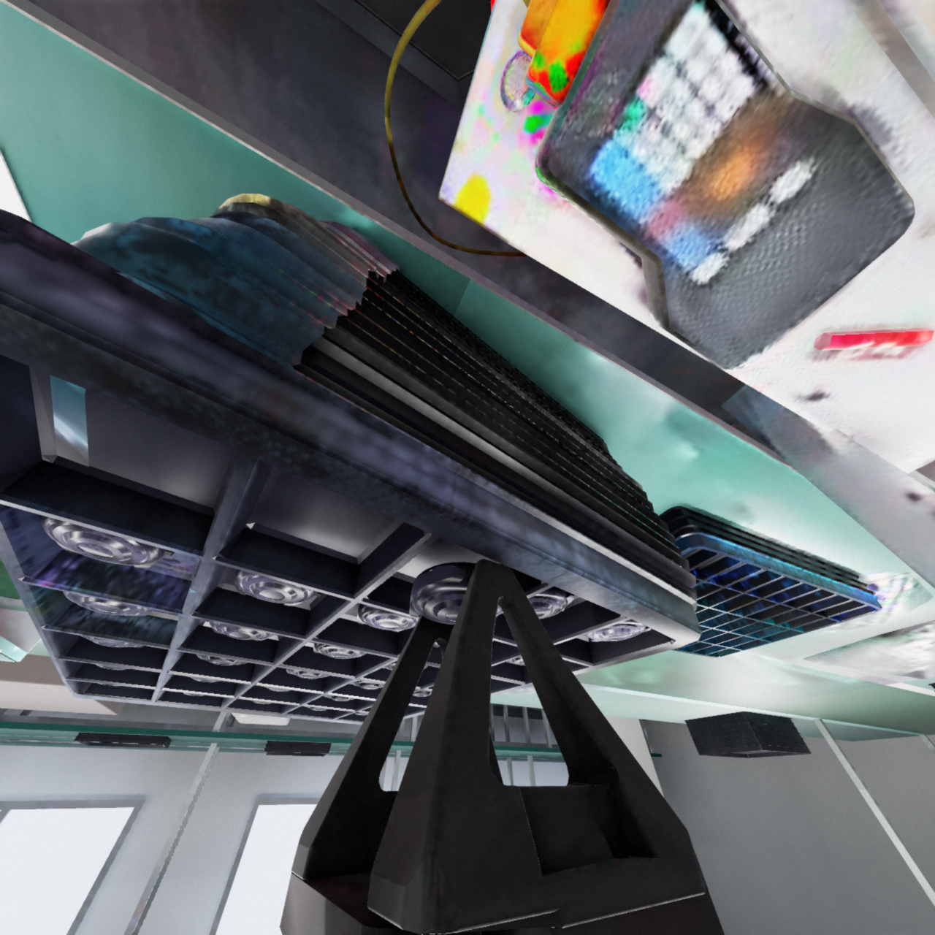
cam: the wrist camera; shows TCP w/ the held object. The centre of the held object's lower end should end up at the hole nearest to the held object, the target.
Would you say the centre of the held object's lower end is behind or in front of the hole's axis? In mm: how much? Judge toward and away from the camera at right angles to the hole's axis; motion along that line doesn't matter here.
16.7 mm in front
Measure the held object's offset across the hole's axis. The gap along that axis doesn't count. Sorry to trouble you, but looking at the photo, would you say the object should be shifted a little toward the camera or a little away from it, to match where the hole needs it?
away
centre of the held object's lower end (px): (460, 584)
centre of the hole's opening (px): (451, 592)
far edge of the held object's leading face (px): (459, 604)
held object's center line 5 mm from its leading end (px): (460, 596)
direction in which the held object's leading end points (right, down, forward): [-0.01, -0.67, 0.74]
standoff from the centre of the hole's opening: 4.1 mm
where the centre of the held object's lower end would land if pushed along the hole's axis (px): (460, 575)
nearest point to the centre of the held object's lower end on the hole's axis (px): (451, 601)
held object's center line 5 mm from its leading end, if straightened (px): (460, 596)
